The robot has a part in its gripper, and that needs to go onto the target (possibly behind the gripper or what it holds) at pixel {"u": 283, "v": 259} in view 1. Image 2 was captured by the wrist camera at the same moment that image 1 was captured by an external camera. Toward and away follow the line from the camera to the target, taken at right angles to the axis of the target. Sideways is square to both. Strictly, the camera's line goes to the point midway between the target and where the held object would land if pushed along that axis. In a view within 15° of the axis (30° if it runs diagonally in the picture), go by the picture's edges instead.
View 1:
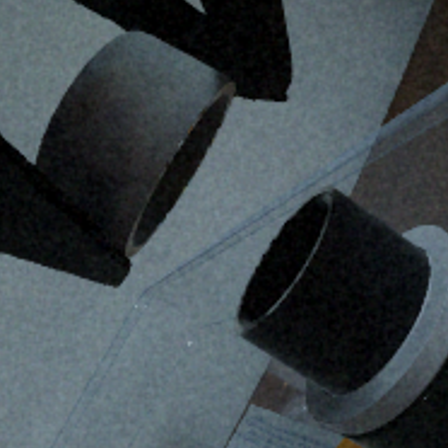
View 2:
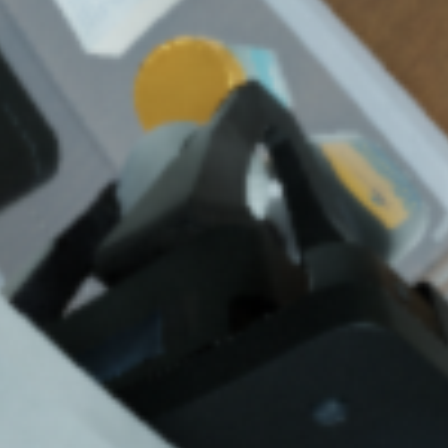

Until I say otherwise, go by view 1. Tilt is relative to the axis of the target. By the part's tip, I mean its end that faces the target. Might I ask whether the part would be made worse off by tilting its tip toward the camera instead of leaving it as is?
Yes
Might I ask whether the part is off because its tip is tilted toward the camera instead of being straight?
Yes
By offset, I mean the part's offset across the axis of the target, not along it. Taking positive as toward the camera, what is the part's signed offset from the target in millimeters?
-15.0 mm
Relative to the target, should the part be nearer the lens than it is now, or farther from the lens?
Nearer
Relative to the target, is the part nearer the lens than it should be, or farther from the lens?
Farther
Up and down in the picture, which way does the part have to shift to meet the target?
Down
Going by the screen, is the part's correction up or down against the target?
The correction is down on the screen.
